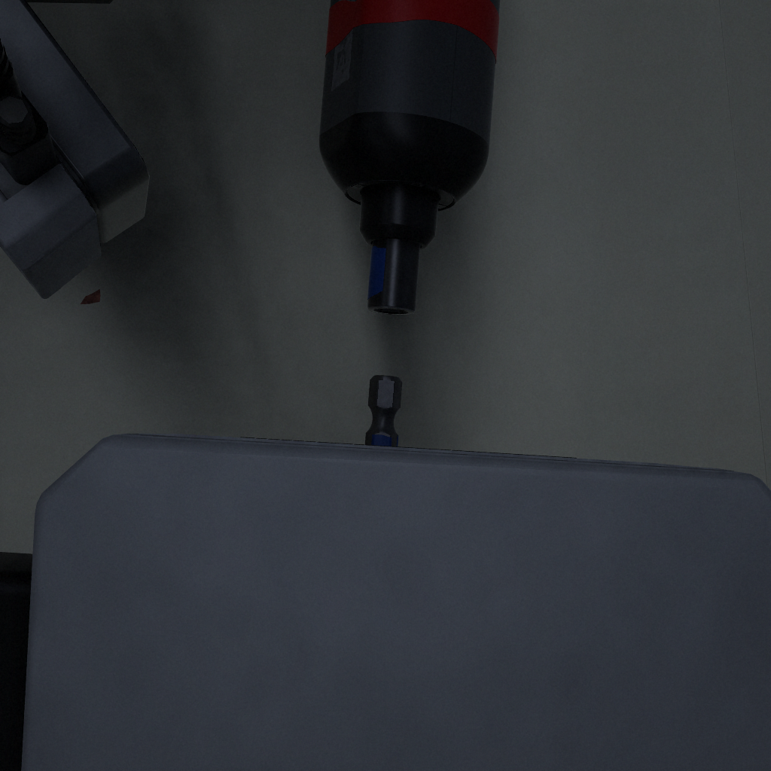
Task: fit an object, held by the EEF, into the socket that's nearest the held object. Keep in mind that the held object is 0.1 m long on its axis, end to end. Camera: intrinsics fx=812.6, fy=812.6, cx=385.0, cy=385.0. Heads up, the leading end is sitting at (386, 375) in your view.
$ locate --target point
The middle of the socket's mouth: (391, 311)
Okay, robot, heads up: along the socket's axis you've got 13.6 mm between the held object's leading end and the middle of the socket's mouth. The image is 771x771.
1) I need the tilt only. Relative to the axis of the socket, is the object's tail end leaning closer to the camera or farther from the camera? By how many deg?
Farther, 1°
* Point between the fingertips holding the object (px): (373, 535)

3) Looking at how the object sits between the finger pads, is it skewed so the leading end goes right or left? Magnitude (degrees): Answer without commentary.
Right, 1°

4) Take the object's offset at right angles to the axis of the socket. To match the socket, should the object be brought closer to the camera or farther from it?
Closer
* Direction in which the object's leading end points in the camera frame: [0.08, -1.00, 0.03]
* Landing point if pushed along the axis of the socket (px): (391, 314)
